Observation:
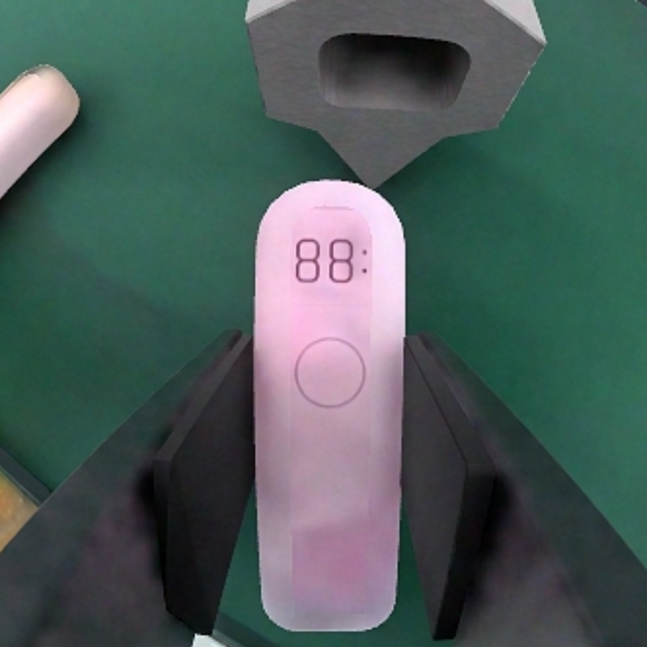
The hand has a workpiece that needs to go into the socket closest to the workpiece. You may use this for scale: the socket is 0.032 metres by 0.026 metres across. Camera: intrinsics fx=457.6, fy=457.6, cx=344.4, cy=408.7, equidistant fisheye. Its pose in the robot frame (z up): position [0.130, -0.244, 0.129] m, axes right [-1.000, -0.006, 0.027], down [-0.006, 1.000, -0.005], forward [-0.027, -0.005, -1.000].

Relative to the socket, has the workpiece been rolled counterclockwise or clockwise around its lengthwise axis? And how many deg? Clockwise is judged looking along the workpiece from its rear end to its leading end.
2° clockwise
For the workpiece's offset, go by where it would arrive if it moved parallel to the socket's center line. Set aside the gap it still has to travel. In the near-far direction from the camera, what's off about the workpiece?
It's too far from the camera.
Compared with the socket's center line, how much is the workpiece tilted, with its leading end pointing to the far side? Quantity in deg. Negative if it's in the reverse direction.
-6
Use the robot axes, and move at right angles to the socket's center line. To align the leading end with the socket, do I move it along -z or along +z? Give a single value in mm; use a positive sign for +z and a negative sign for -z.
11.8
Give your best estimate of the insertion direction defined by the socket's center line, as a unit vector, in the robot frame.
[0.00, -1.00, 0.00]
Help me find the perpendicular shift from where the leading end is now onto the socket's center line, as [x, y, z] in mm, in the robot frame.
[-12.8, 0.0, 11.8]
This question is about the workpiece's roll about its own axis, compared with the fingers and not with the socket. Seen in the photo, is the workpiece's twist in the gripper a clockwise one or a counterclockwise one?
It's a clockwise twist.
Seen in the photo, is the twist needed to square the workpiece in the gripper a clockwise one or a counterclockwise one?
It's a counterclockwise twist.
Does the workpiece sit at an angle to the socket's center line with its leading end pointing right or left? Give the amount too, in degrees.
0°
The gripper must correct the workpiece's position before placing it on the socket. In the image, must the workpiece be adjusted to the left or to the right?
To the right
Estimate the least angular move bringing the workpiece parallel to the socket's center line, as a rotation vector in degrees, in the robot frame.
[6, 0, 0]
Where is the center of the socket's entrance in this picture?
(392, 75)
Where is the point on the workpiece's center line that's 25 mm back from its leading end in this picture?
(329, 302)
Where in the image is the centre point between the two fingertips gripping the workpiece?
(329, 398)
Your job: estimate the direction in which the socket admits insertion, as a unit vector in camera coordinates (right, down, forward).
[0.01, -1.00, 0.01]
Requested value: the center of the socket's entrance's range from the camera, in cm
10.9 cm
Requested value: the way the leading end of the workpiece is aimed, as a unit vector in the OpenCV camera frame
[0.01, -0.99, -0.11]
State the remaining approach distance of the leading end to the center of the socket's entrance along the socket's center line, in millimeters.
25.1 mm
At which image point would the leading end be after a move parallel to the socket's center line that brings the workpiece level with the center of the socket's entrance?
(332, 104)
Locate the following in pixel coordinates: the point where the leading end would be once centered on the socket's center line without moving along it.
(396, 167)
